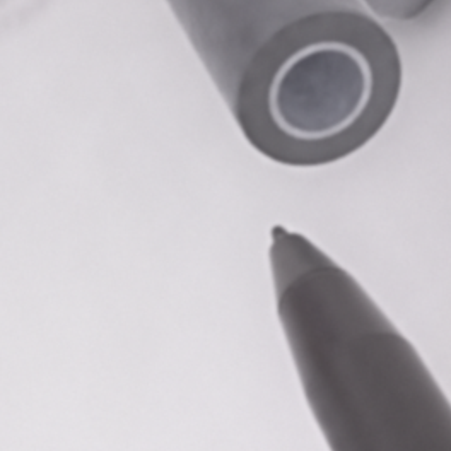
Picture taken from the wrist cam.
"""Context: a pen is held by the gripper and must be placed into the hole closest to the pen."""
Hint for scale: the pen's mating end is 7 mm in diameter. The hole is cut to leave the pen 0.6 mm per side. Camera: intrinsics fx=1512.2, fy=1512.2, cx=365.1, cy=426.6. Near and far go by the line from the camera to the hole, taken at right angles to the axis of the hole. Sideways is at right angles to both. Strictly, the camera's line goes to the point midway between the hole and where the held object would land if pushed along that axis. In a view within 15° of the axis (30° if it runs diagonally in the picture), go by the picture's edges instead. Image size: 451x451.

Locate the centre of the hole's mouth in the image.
(320, 91)

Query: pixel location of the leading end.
(276, 228)

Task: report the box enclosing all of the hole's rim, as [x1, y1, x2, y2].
[277, 49, 363, 131]

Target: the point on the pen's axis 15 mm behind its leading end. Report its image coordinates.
(334, 329)

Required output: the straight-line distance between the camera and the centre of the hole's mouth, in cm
13.7 cm

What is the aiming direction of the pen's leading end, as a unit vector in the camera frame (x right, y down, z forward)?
[-0.34, -0.61, 0.71]

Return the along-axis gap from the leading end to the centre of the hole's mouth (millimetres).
11.1

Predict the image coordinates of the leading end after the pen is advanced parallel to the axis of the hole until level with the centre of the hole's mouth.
(236, 158)

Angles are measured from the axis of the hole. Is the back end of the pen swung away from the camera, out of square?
No

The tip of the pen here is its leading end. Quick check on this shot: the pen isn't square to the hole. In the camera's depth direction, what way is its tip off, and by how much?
Away from the camera, 3°

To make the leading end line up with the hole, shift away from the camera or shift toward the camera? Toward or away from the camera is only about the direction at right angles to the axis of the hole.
Toward

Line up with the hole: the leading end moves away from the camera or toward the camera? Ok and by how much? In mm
1.2 mm toward
